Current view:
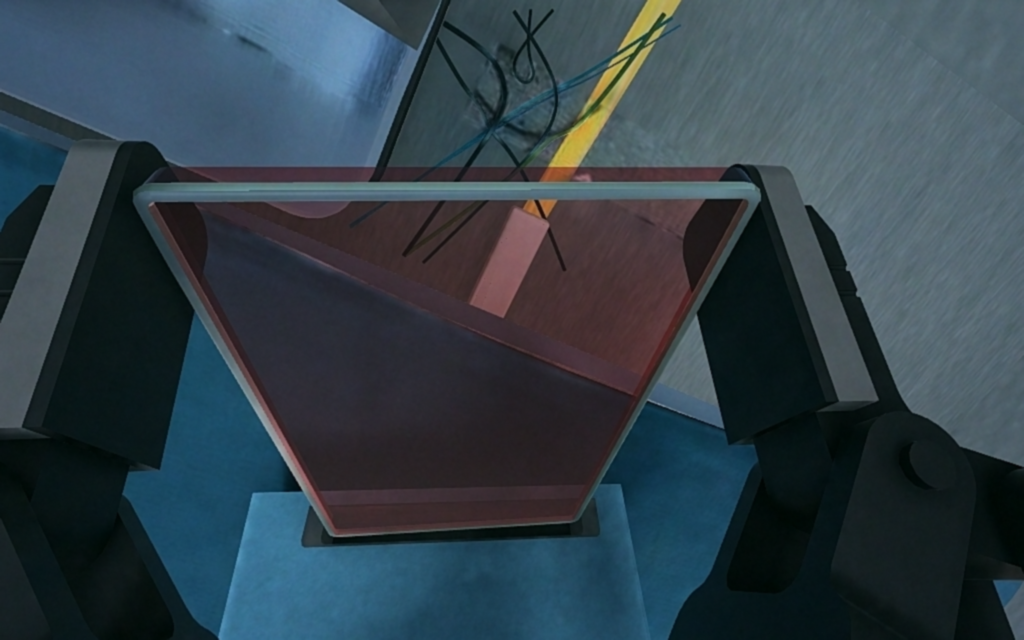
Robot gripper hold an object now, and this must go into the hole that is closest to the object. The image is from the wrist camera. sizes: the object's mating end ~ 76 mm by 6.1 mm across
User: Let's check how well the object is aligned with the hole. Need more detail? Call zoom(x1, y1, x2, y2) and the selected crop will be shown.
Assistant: zoom(130, 100, 650, 620)
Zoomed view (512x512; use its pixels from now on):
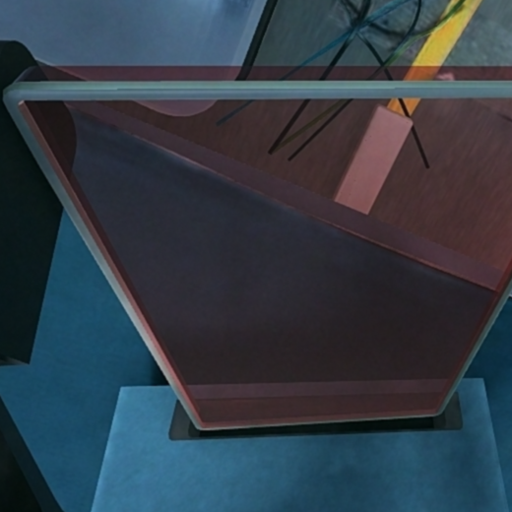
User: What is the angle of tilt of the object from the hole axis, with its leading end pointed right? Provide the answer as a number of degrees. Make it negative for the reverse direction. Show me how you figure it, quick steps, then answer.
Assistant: Leading end at (323, 414)
50 mm back along its center line: (325, 339)
If it were straight, that would be at (330, 352)
The difference has a component of 6.5 px left
At about 4.21 px/mm, that's 6.5 / 4.21 = 1.5 mm
Its tail end leans asin(1.5 / 50) = 2° that way, so its leading end points right
Answer: 2
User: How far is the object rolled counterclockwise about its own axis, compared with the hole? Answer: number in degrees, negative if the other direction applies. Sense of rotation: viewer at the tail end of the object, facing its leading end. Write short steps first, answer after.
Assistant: Across its leading end, its midline runs from (201, 422) to (438, 407)
Matched to the hole, that would run from (202, 419) to (438, 410)
So it's rolled about 1° counterclockwise
Answer: 1
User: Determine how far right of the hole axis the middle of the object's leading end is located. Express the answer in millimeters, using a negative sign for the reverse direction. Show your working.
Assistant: Leading end at (323, 414), hole at (321, 414)
Gap along the axis ≈ 2.5 mm
Pushed straight in, it lands at (323, 417)
Its miss has a component of 2.2 px right
Scale that way ≈ 3.15 px/mm
Offset = 2.2 / 3.15 = 0.7 mm
Answer: 0.7
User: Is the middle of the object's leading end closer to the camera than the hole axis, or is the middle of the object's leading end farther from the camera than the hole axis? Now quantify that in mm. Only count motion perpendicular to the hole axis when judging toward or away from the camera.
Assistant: 0.7 mm closer
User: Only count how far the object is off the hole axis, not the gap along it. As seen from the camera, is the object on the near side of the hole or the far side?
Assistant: near
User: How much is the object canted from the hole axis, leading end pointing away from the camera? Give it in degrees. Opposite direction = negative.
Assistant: -4
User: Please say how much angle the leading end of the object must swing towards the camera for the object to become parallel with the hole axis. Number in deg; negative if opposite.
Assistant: -4
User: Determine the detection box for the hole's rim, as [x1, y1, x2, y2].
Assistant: [186, 394, 446, 437]
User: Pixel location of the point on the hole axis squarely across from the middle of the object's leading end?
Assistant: (321, 412)
